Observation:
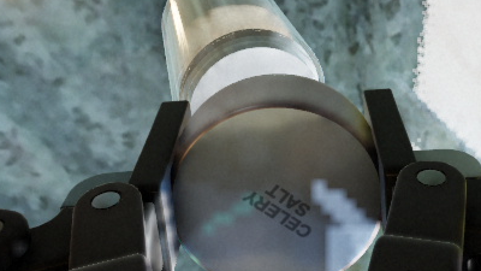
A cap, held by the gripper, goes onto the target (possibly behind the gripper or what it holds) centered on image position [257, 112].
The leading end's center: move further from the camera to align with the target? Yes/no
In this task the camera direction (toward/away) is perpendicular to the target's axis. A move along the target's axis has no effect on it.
yes
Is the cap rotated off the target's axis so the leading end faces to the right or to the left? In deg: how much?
12 deg right
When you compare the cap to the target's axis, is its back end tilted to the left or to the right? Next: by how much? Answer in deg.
12 deg left
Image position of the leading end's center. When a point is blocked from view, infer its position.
[276, 166]
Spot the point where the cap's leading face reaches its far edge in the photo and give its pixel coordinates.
[309, 248]
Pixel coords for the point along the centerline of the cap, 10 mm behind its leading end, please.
[276, 191]
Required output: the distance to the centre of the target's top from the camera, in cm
17.8 cm
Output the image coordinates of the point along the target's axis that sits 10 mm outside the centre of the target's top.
[264, 128]
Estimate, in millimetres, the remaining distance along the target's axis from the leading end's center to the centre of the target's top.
31.9 mm
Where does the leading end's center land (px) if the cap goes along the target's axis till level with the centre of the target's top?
[252, 106]
